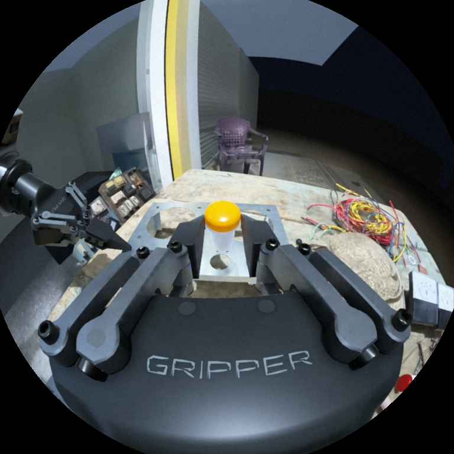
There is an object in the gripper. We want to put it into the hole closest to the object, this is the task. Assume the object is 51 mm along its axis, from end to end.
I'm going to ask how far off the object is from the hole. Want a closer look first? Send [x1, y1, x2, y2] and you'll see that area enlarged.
[150, 190, 260, 300]
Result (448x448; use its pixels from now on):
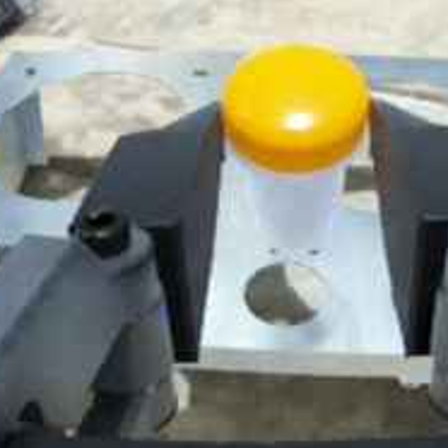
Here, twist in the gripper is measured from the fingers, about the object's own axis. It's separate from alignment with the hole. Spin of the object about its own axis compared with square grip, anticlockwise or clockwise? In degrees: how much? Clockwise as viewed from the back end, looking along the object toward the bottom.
3 degrees clockwise
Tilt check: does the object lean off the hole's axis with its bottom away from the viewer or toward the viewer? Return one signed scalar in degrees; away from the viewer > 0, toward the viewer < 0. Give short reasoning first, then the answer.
If it were straight, the object would be seen about 43° from end-on
It's seen about 34° from end-on
Its back end leans 43 - 34 = 9° toward the viewer, so its bottom points away from the viewer
=> 9
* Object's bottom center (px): (294, 238)
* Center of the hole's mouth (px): (284, 292)
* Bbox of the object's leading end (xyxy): [263, 217, 323, 259]
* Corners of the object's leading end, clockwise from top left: (266, 217), (323, 219), (323, 259), (263, 257)
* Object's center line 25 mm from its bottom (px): (294, 170)
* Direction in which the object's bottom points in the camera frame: [-0.02, 0.66, 0.76]
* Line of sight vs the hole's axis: 38 degrees
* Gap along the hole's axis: 20.2 mm
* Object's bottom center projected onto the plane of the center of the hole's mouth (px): (294, 291)
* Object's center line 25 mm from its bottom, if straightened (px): (294, 156)
